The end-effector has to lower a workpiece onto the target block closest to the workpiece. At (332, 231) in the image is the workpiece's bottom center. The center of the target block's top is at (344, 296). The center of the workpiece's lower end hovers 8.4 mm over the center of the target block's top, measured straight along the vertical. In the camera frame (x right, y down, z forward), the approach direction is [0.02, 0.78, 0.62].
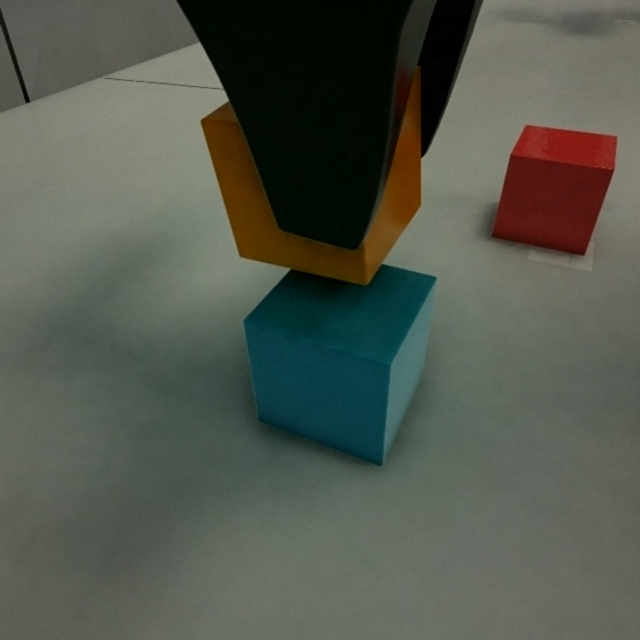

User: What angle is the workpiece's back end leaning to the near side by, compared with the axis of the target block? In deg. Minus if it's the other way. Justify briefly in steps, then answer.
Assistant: If it were straight, the workpiece would be seen about 61° from end-on
It's seen about 57° from end-on
Its back end leans 61 - 57 = 4° to the near side, so its bottom points to the far side
Answer: 4
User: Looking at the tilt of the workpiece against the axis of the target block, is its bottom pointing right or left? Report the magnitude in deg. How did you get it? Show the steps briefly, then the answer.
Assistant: Bottom at (332, 231)
10 mm back along its center line: (327, 201)
If it were straight, that would be at (332, 199)
The difference has a component of 4.0 px left
At about 3.59 px/mm, that's 4.0 / 3.59 = 1.1 mm
Its back end leans asin(1.1 / 10) = 6° that way, so its bottom points right
Answer: 6° right
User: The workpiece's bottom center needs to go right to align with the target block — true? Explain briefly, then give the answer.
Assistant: Bottom at (332, 231), target block at (344, 296)
Gap along the axis ≈ 8.4 mm
Pushed straight on, it lands at (332, 256)
Its miss has a component of 12.8 px left
Scale that way ≈ 3.5 px/mm
Offset = 12.8 / 3.5 = 3.7 mm
Answer: Yes
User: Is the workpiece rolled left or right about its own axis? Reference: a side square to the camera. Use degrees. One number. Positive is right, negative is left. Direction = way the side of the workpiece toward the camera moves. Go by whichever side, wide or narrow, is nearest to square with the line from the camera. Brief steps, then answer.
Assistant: Across its bottom, its midline runs from (273, 221) to (397, 243)
Square to the camera, that would run from (263, 241) to (401, 221)
So it's rolled about 31° left
Answer: -31
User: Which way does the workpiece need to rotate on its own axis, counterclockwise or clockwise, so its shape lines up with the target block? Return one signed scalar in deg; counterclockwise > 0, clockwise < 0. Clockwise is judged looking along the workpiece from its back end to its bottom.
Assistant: 3
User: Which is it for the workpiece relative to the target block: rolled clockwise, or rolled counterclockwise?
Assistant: Clockwise
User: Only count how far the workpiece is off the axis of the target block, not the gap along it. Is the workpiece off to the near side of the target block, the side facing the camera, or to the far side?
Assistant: far
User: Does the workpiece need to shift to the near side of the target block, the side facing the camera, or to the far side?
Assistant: near
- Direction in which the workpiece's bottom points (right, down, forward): [0.13, 0.73, 0.67]
